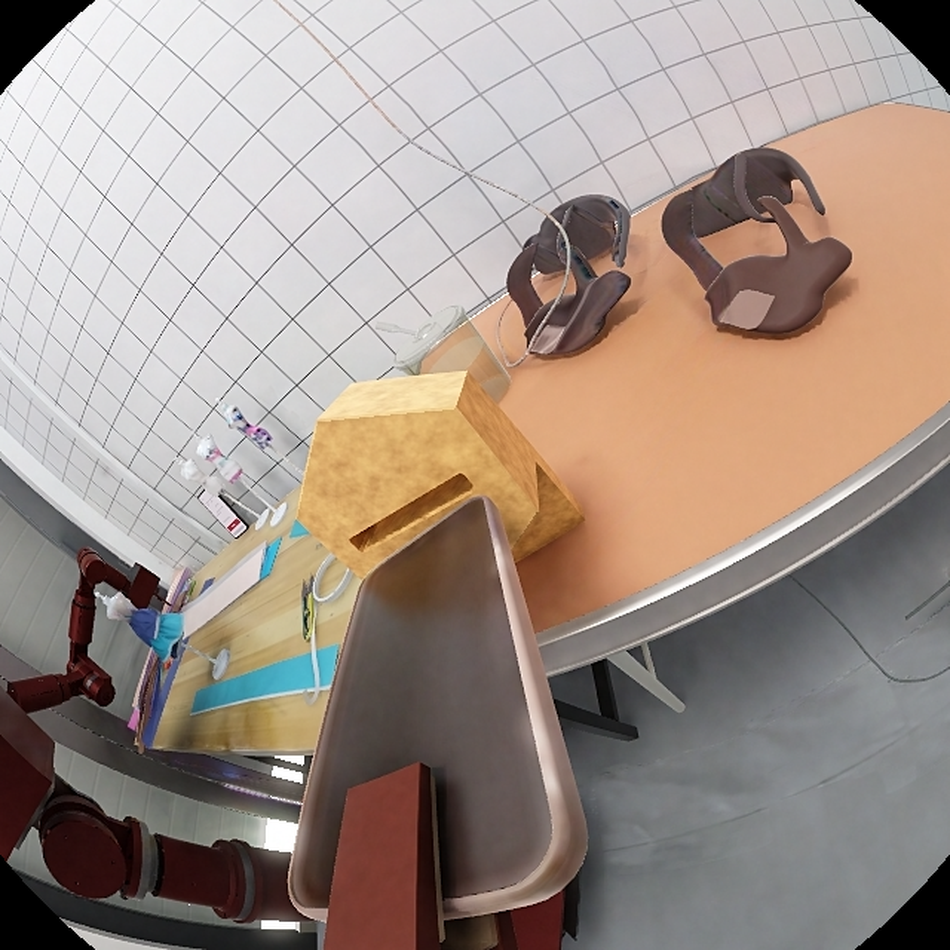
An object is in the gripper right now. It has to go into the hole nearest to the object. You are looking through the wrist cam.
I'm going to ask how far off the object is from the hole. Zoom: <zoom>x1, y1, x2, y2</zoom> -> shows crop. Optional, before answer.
<zoom>130, 430, 650, 950</zoom>
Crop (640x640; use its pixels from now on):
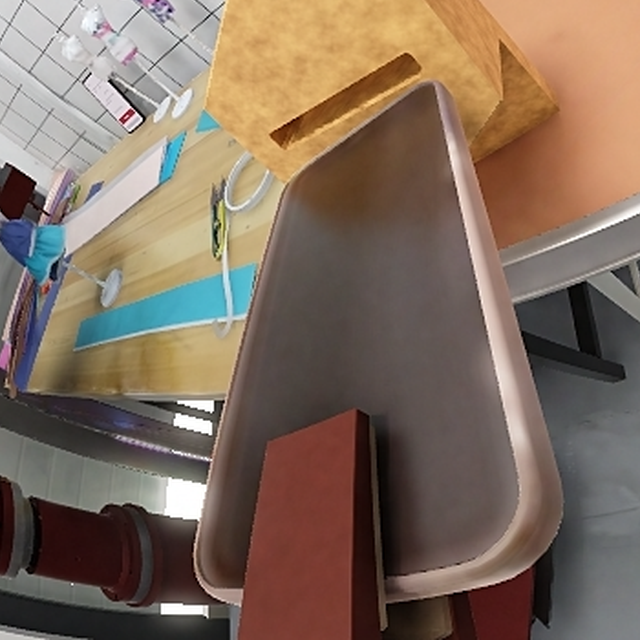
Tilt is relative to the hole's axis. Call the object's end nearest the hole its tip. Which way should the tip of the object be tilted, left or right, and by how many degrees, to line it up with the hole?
Right, 4.3 degrees
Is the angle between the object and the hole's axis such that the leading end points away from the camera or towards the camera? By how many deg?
14.2° away
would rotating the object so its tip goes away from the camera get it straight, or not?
no
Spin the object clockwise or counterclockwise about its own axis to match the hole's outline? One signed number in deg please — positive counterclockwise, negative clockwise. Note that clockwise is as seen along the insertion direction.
-0.8
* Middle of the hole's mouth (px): [340, 107]
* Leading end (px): [364, 136]
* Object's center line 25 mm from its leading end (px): [361, 170]
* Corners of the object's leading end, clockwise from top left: [295, 169], [421, 79], [438, 99], [313, 186]
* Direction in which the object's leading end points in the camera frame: [-0.07, -0.34, 0.94]
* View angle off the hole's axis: 40.4°
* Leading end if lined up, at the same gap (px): [333, 127]
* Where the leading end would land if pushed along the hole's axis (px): [369, 115]
